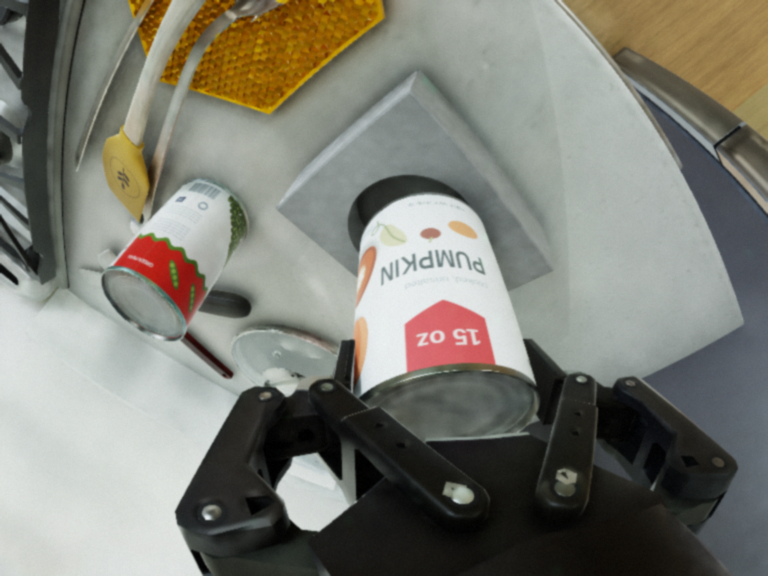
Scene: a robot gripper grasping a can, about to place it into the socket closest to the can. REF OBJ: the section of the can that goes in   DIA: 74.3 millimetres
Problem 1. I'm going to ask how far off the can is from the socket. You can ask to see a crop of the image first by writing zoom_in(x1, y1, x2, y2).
zoom_in(280, 120, 670, 510)
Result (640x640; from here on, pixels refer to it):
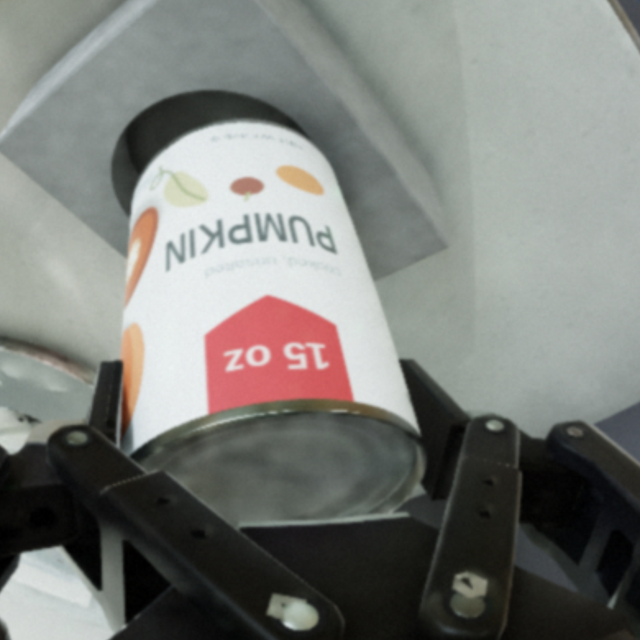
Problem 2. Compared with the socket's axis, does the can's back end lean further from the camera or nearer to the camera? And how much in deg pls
4 deg nearer
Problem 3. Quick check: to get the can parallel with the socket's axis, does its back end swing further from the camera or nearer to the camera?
Further
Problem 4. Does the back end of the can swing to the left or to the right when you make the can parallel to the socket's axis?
Left
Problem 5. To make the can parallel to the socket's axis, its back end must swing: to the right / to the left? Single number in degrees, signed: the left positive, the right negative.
+10
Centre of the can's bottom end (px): (235, 208)
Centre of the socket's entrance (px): (215, 184)
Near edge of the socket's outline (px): (229, 90)
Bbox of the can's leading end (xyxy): [131, 116, 337, 283]
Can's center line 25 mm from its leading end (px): (242, 254)
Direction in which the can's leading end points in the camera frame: [-0.01, -0.68, 0.74]
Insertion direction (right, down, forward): [0.17, -0.71, 0.69]
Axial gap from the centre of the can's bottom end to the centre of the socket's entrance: 10.8 mm
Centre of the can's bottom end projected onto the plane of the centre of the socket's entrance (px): (238, 190)
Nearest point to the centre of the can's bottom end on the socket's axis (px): (211, 202)
